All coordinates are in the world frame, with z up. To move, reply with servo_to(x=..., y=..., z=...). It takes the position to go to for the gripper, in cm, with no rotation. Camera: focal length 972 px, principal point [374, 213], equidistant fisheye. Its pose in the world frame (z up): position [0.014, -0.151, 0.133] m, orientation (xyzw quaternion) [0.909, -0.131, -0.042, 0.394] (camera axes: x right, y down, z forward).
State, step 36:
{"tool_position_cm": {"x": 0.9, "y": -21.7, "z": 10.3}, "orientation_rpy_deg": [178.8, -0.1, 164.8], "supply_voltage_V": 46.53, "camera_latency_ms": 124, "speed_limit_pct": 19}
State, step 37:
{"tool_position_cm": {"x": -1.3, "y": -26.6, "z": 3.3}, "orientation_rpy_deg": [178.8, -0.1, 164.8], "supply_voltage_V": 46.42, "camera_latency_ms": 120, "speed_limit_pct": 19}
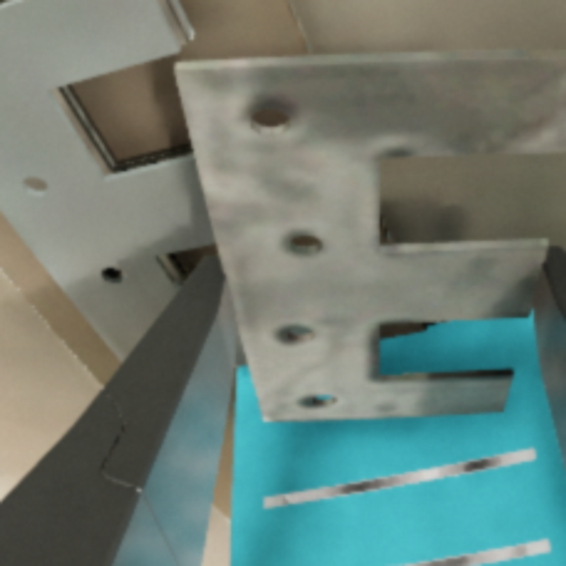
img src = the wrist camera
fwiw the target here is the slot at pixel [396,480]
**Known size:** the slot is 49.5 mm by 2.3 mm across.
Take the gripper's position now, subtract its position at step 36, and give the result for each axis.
{"x": -2.2, "y": -4.9, "z": -7.0}
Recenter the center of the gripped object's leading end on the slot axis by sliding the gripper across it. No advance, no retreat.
servo_to(x=-1.4, y=-26.6, z=4.2)
